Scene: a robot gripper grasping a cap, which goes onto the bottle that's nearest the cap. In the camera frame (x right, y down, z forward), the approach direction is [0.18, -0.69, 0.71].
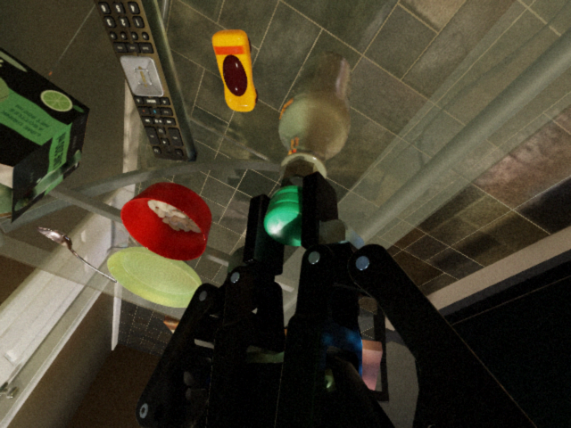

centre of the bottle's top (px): [298, 190]
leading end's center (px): [295, 205]
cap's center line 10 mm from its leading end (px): [292, 219]
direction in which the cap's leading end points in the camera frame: [0.18, -0.69, 0.70]
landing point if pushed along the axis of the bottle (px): [298, 192]
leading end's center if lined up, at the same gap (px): [295, 202]

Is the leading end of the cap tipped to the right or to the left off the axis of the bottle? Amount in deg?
0 deg

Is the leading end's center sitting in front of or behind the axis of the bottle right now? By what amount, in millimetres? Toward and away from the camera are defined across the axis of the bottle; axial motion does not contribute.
behind, 2 mm

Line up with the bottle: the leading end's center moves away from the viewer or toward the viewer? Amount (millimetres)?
toward, 2 mm
